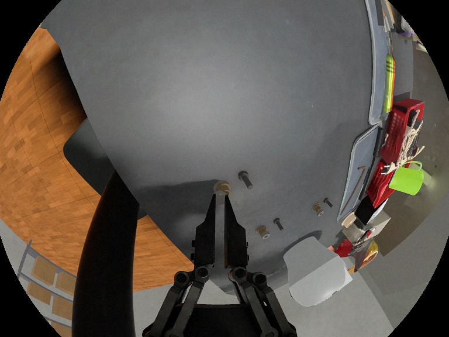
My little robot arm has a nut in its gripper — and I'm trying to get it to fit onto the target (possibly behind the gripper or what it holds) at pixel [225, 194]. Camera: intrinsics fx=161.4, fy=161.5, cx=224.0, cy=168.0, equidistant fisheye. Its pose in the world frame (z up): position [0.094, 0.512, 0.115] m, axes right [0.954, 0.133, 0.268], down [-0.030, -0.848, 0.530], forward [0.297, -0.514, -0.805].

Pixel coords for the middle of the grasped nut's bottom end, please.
[220, 196]

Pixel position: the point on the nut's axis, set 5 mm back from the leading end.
[220, 199]

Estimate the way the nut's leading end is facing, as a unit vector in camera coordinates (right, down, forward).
[-0.04, -0.48, 0.88]

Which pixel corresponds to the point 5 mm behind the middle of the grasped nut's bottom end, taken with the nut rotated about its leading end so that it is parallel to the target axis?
[221, 199]

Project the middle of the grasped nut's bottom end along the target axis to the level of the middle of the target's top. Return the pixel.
[219, 193]

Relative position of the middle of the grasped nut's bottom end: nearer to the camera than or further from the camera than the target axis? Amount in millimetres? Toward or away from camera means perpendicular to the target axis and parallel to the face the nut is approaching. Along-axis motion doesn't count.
nearer, 3.3 mm

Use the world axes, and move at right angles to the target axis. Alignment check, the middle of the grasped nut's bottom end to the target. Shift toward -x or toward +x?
+x

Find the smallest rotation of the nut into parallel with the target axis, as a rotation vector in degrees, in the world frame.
[3, 14, 0]

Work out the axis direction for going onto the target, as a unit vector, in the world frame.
[0.00, 0.00, -1.00]

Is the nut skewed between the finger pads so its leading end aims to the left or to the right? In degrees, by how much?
Unclear from this view: probably between 19.0° left and 22.0° right. I'd look again from closer, or from another side.

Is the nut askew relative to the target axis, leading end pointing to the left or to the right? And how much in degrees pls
right, 11.3°
